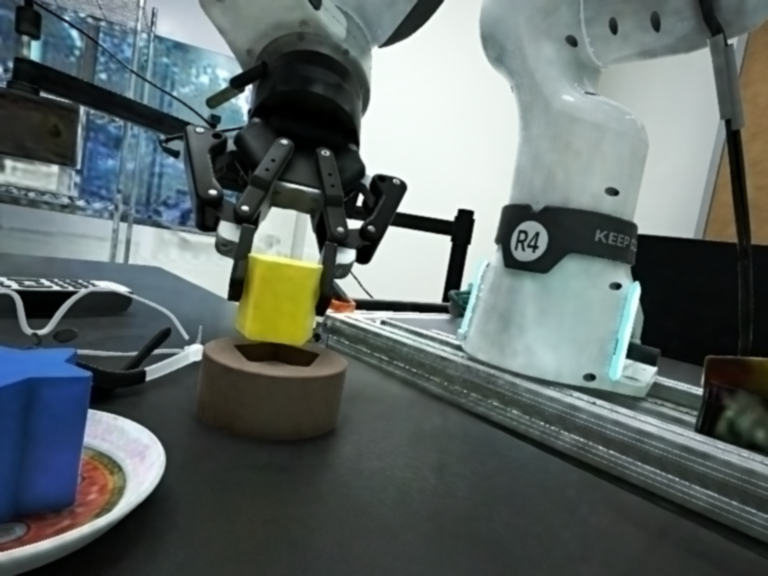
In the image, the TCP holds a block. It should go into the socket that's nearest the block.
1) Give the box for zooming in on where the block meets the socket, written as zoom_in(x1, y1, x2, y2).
zoom_in(190, 230, 350, 390)
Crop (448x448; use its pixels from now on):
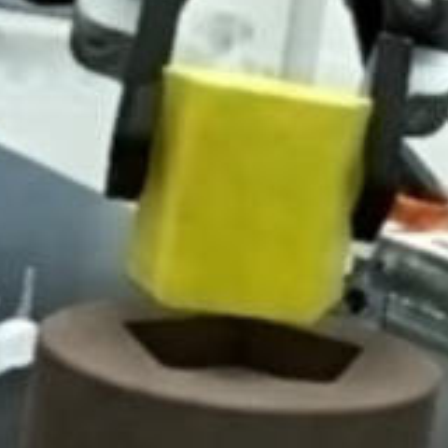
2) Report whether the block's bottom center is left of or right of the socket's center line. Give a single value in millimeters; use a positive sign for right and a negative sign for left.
-3
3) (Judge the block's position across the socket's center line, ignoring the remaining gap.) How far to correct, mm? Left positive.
-3 mm
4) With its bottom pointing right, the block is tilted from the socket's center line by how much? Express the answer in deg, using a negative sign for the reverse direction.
-1
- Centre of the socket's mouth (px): (246, 345)
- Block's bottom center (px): (236, 293)
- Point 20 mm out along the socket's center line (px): (262, 240)
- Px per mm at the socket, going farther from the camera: 1.4
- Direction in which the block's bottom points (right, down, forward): [-0.18, 0.98, 0.09]
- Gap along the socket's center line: 9 mm
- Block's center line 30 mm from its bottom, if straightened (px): (260, 135)
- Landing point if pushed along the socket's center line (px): (229, 340)
